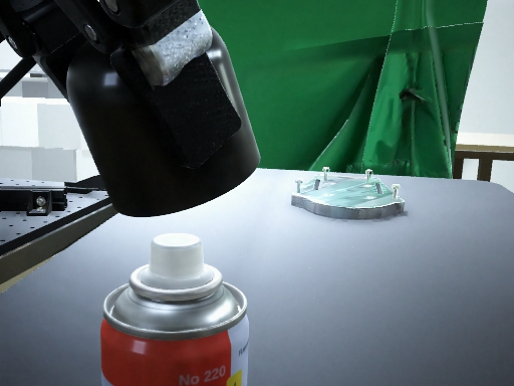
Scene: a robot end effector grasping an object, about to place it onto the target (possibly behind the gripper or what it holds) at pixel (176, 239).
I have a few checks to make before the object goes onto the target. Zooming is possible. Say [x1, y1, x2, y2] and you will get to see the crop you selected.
[80, 80, 310, 310]
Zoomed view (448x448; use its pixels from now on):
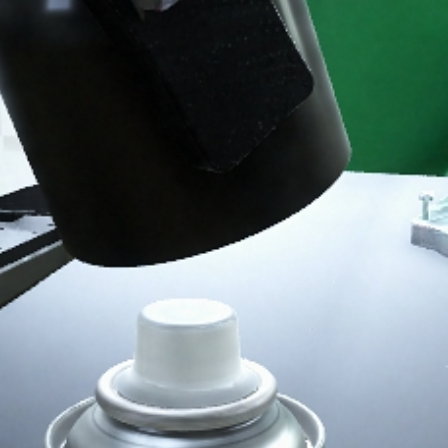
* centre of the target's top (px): [187, 310]
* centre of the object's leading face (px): [207, 190]
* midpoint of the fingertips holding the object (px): [171, 127]
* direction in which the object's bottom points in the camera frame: [0.27, 0.87, 0.41]
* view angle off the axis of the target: 73°
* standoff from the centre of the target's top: 21.7 mm
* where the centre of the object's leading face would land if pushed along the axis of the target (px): [206, 310]

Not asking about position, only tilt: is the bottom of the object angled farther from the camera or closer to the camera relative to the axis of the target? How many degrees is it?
11° farther

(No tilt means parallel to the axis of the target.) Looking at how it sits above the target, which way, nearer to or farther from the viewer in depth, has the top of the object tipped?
Toward the viewer

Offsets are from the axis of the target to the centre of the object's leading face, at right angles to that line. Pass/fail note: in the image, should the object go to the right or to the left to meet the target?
To the left

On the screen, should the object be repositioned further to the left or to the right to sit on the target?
It should be repositioned further to the left.

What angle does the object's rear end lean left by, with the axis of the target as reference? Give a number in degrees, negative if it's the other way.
+19

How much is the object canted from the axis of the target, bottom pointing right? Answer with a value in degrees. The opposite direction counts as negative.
+19
